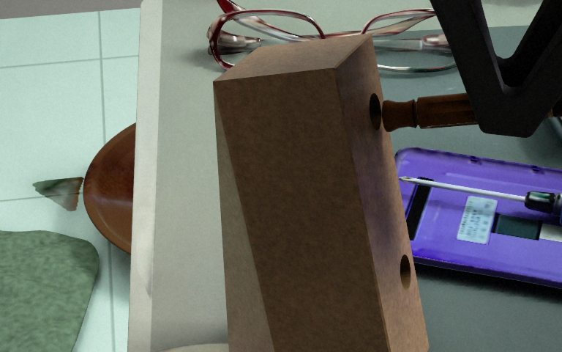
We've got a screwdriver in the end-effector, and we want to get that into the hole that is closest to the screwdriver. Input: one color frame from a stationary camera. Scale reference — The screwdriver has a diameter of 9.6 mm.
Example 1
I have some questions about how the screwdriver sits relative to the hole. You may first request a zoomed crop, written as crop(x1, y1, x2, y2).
crop(320, 30, 500, 210)
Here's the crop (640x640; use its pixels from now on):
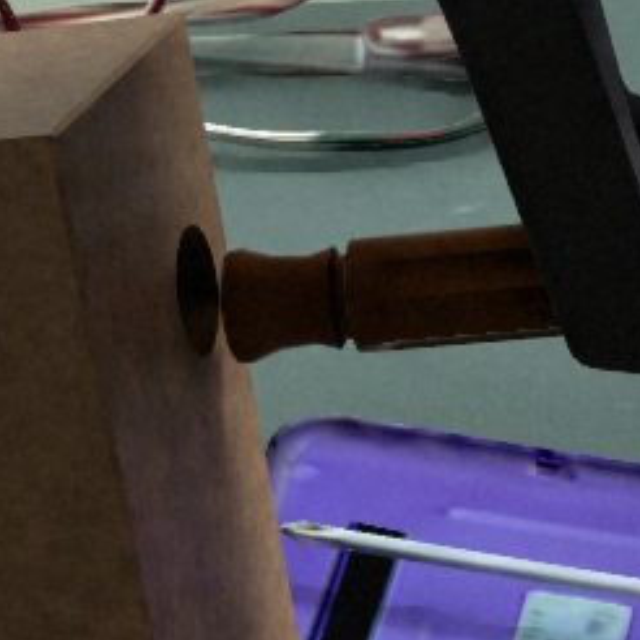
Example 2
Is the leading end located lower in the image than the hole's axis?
Yes
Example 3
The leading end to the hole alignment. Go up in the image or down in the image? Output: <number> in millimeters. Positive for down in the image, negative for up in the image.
-1.6
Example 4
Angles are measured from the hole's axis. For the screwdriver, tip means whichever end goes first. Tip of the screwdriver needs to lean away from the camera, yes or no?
Yes
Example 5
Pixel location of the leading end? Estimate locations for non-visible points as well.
(230, 307)
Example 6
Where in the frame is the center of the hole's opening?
(197, 290)
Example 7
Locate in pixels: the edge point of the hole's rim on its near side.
(176, 292)
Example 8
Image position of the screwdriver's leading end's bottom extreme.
(235, 364)
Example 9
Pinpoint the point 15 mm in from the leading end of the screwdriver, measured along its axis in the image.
(409, 291)
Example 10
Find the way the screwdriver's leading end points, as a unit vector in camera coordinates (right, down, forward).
[-0.96, 0.07, 0.27]
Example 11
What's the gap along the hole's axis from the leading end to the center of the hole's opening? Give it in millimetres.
2.7 mm
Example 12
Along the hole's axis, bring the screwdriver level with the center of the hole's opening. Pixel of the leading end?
(199, 310)
